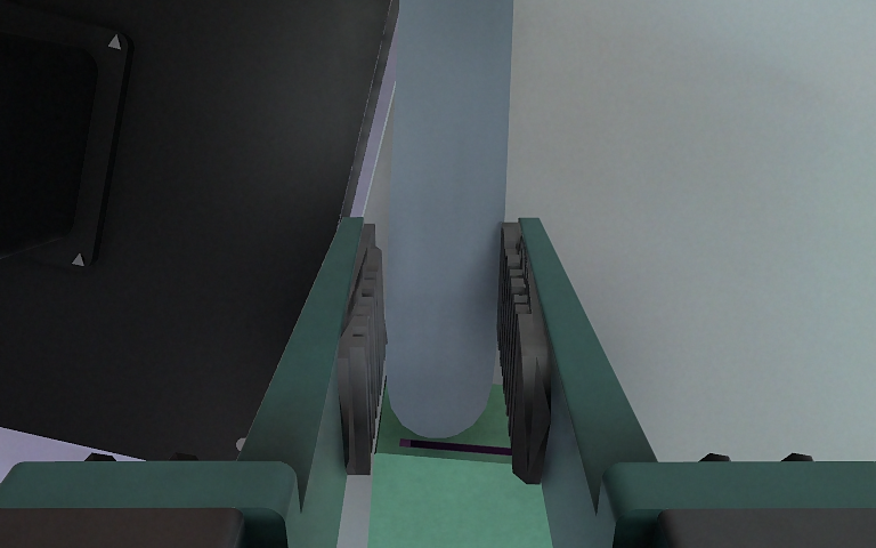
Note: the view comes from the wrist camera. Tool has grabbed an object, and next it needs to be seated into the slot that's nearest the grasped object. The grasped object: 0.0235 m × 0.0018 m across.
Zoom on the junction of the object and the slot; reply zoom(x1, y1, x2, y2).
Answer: zoom(160, 0, 650, 490)
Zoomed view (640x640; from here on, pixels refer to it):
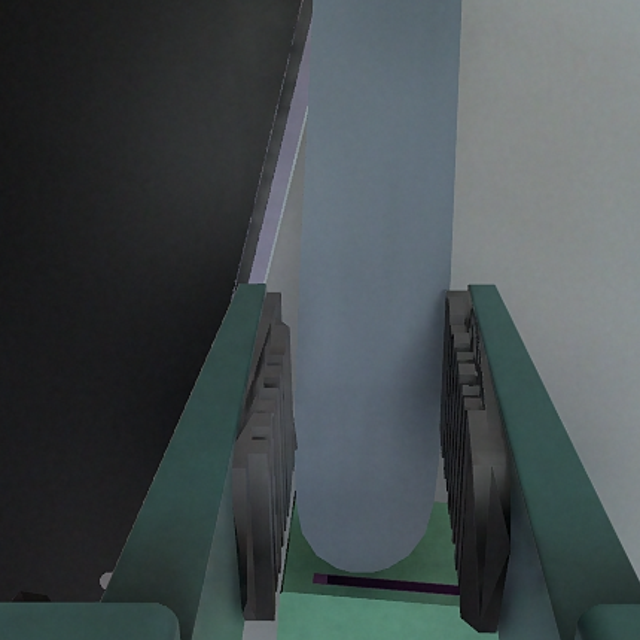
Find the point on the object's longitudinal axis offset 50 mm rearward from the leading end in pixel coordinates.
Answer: (372,321)
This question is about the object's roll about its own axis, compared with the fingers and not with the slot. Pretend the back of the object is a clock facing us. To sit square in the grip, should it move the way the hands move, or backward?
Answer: It should move the way the hands move, 2°.
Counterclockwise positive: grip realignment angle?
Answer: -2°
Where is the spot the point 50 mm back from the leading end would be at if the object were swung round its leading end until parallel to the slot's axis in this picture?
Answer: (391,302)
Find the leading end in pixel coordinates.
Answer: (361,568)
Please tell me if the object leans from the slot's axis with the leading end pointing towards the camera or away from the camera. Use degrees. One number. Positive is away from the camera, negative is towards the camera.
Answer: +9
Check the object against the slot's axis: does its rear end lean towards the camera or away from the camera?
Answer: towards
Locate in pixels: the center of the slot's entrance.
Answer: (395,585)
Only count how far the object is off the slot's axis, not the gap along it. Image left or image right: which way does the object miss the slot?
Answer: Image left
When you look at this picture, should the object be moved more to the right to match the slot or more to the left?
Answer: right
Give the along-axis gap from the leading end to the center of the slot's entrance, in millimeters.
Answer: 3.0 mm
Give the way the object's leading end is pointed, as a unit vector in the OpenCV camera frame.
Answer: [-0.03, 0.85, 0.53]
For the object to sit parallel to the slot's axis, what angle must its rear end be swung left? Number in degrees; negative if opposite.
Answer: -3
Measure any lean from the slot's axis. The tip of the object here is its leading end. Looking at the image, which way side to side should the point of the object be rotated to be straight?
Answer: Left
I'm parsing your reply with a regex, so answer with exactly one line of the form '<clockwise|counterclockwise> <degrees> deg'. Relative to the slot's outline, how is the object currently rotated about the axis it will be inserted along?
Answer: counterclockwise 3 deg
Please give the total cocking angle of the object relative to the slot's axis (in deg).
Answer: 9 degrees
